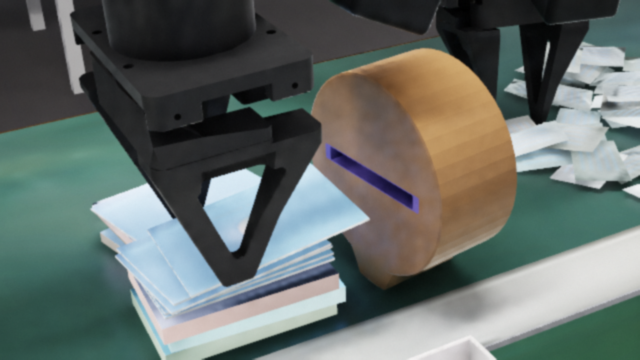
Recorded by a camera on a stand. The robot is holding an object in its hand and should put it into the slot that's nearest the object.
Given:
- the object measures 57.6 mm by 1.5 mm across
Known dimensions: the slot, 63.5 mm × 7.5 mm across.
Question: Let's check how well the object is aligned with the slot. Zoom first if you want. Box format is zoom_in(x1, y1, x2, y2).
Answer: zoom_in(170, 10, 520, 360)
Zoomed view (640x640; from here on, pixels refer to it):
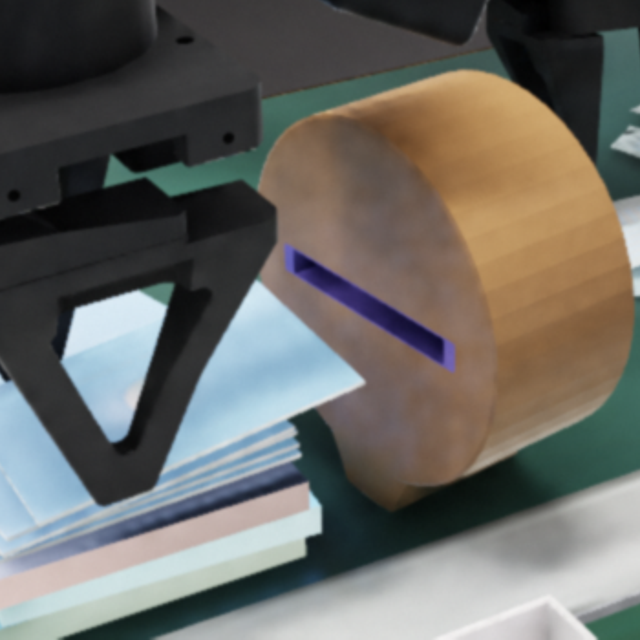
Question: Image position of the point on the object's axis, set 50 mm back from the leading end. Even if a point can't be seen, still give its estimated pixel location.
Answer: [132, 403]
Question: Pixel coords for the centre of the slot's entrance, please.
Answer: [364, 304]
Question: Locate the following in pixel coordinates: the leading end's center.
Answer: [308, 329]
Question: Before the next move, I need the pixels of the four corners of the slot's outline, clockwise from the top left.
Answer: [293, 248], [444, 339], [443, 365], [293, 273]
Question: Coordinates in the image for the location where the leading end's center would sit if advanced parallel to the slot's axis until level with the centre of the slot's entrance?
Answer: [365, 307]
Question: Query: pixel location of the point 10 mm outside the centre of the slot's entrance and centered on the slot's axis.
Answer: [334, 316]
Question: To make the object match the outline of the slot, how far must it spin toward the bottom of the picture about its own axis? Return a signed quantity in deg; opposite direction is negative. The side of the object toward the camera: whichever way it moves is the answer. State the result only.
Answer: -1
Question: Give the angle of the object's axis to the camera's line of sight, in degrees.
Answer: 70°
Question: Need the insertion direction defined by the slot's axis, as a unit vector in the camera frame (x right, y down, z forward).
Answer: [0.82, -0.31, 0.49]
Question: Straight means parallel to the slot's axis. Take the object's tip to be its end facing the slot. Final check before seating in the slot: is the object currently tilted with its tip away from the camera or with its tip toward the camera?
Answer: It is tilted with its tip 11° toward the camera.
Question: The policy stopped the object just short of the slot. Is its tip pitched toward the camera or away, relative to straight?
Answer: Its tip is pitched toward the camera.
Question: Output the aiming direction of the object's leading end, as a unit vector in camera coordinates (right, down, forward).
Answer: [0.88, -0.36, 0.32]
